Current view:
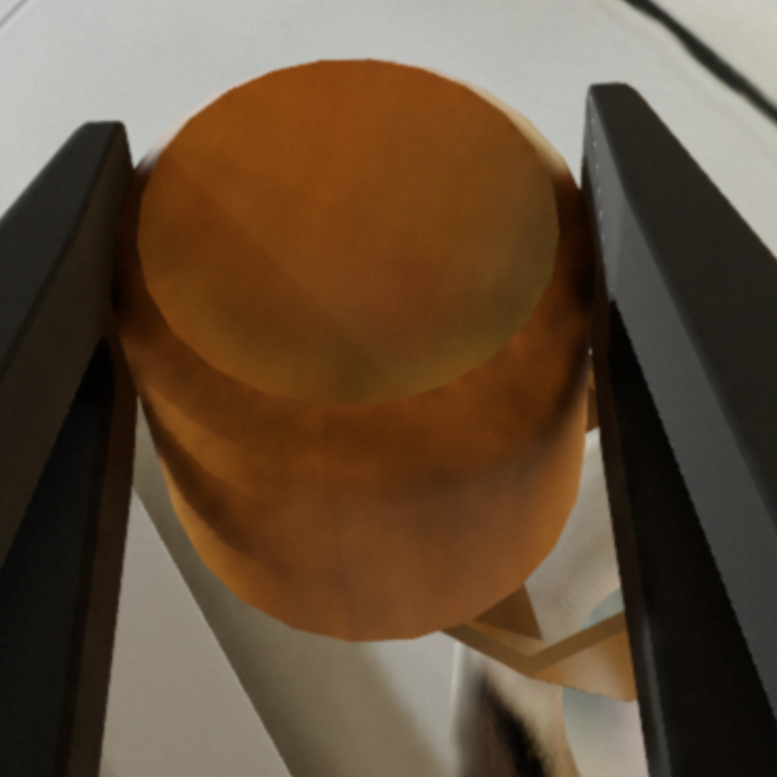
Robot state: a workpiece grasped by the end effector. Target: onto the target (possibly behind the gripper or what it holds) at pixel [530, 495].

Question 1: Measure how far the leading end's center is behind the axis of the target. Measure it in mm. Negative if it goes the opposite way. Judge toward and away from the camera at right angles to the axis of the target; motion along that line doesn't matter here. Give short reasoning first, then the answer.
Leading end at x=375, y=428, target at x=530, y=495
Gap along the axis ≈ 19.6 mm
Pushed straight on, it lands at x=476, y=476
Its miss has a component of 57.5 px away from the viewer
Scale that way ≈ 10.19 px/mm
Offset = 57.5 / 10.19 = 5.6 mm
=> 5.6
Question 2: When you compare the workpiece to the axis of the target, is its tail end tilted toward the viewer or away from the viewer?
toward
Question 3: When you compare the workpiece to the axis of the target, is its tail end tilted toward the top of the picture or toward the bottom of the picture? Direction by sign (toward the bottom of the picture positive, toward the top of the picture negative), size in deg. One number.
-26
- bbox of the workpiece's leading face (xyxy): [163, 254, 585, 641]
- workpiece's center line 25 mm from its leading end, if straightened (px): x=204, y=347
